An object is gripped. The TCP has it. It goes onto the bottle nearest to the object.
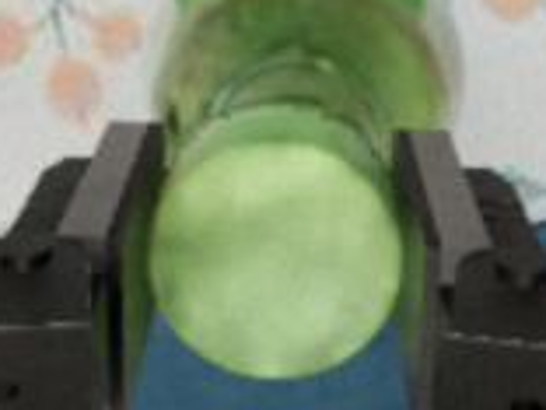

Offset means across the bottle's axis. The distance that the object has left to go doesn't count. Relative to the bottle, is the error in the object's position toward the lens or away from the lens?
Toward the lens
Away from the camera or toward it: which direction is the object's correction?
Away from the camera.
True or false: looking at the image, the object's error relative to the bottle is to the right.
False
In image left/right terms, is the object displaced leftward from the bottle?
Yes
